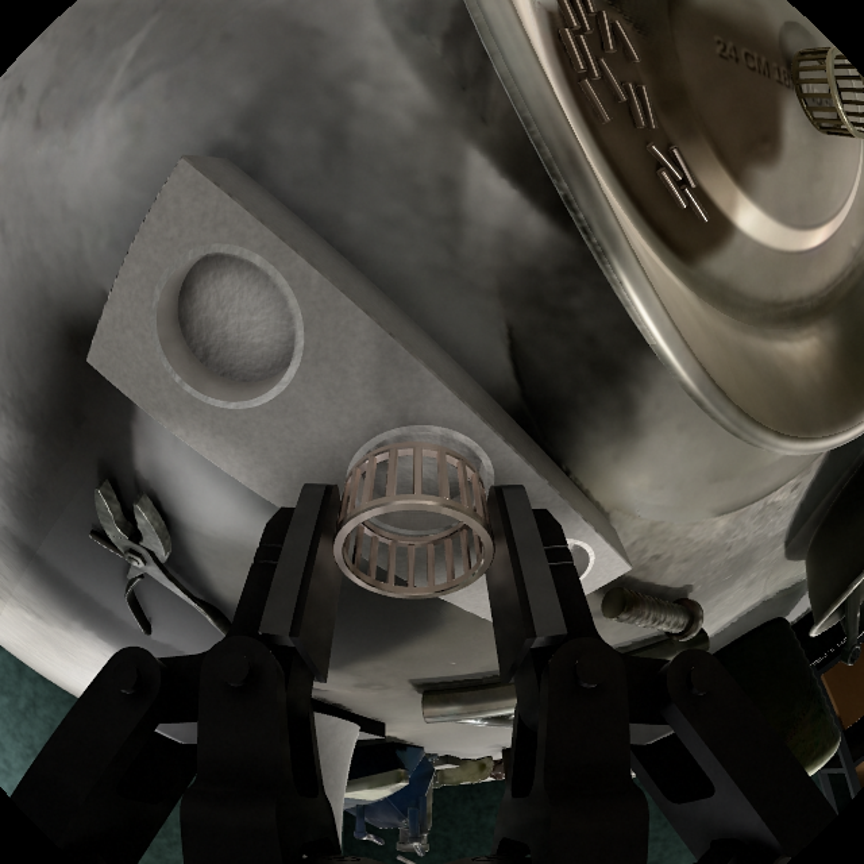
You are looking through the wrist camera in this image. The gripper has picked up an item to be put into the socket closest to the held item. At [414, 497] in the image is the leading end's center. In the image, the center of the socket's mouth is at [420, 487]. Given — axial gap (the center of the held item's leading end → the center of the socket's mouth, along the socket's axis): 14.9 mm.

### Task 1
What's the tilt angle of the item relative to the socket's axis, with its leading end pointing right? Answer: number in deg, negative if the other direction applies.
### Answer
1
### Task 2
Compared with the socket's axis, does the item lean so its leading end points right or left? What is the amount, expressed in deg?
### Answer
1° right
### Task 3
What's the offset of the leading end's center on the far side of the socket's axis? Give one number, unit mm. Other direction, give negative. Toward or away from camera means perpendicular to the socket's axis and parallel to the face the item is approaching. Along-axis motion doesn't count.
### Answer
-10.5
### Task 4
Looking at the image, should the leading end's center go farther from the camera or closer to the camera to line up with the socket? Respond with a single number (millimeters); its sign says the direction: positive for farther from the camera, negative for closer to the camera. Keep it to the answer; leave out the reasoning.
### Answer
10.5
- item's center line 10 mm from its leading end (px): [413, 529]
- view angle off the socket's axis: 43°
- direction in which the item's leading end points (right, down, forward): [-0.03, -0.57, 0.82]
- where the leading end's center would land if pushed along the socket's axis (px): [413, 458]
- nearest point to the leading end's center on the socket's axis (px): [421, 526]
